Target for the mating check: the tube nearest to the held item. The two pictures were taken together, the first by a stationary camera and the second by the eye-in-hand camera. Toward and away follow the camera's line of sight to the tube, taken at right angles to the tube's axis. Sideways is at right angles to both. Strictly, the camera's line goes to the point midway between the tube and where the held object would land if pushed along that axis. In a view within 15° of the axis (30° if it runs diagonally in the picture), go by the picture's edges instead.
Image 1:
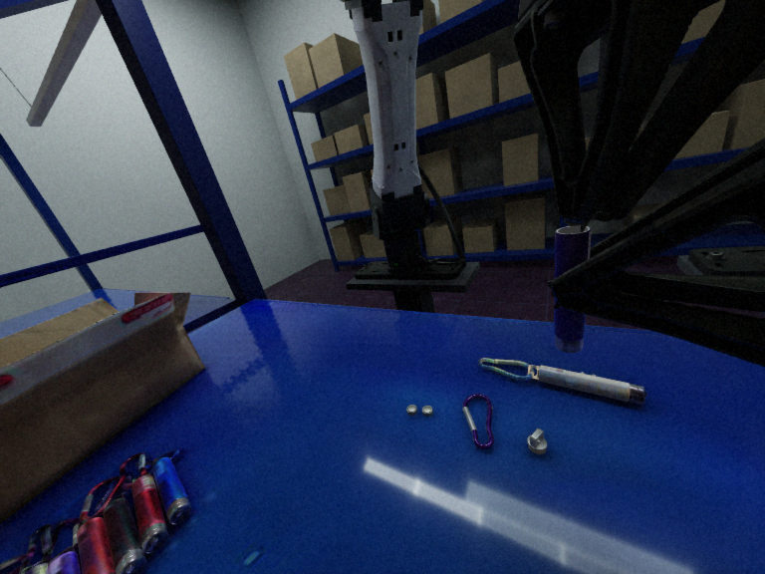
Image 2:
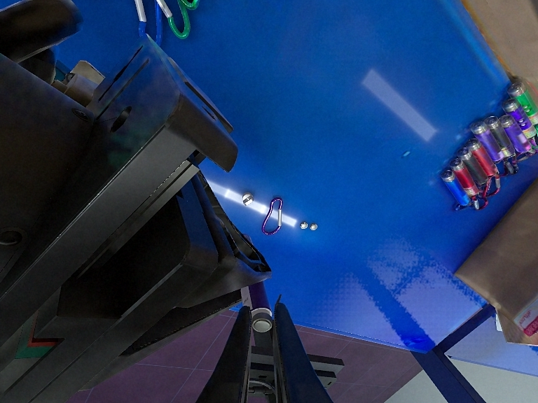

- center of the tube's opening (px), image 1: x=572, y=230
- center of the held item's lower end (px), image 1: x=582, y=218
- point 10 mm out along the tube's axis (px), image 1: x=573, y=206
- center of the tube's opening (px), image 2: x=259, y=316
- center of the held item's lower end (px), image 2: x=262, y=319
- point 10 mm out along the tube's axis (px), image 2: x=263, y=337
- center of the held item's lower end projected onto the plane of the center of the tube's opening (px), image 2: x=259, y=307
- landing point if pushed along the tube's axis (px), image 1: x=581, y=233

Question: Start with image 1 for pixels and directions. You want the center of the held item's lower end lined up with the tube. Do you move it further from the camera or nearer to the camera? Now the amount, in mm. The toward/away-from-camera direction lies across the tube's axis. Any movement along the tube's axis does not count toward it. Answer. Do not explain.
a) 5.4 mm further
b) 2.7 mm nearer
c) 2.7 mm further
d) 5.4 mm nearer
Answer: a

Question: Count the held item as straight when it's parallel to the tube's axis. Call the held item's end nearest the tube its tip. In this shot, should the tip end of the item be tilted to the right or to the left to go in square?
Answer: It should be tilted to the right.

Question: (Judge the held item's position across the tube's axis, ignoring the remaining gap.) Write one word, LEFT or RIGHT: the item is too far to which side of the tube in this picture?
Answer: RIGHT

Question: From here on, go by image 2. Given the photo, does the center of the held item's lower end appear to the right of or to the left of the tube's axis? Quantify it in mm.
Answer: right, 1.1 mm
